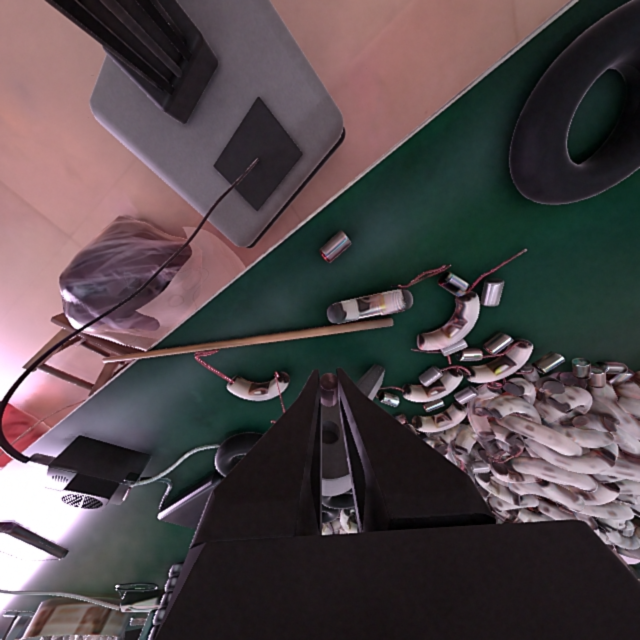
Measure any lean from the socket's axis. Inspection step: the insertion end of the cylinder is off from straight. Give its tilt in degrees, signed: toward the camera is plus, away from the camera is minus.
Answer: -10°
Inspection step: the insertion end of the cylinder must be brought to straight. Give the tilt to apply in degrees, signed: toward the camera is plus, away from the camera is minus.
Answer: 10°
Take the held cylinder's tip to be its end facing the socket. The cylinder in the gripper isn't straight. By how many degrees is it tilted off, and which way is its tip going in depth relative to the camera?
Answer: 10°, tip away from the camera
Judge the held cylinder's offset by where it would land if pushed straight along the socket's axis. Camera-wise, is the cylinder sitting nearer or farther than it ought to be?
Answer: farther
